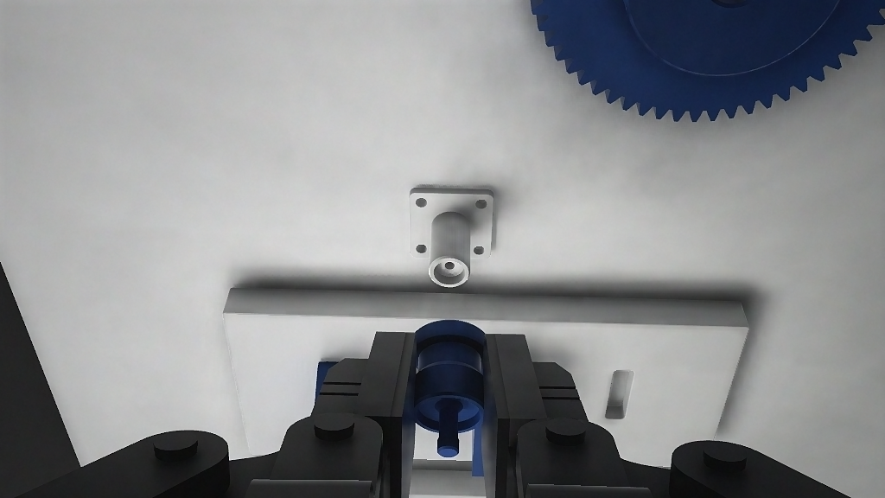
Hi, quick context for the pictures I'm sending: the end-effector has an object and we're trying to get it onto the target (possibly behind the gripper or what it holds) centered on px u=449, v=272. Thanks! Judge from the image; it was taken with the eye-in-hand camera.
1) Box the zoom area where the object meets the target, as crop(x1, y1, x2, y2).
crop(300, 170, 610, 480)
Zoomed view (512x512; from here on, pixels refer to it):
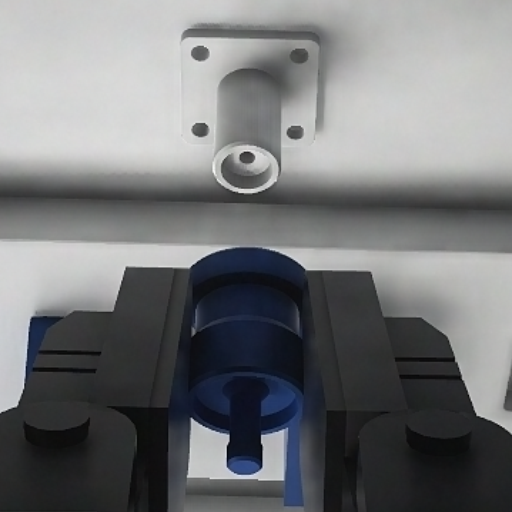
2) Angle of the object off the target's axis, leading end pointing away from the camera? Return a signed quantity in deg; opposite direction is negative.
-9
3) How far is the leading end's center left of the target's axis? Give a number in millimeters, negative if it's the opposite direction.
-0.5
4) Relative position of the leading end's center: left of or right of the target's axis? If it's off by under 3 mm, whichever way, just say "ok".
ok
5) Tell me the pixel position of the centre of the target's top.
[246, 169]
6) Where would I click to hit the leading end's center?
[247, 284]
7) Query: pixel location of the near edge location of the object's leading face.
[249, 244]
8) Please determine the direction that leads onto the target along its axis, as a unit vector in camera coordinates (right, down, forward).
[0.03, -0.64, 0.77]
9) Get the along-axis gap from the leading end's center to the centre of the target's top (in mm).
19.2 mm
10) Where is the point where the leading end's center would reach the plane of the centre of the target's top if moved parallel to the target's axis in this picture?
[250, 169]
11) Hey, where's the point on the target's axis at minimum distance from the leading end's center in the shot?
[243, 284]
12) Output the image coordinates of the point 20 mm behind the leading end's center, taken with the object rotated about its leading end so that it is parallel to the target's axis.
[243, 428]
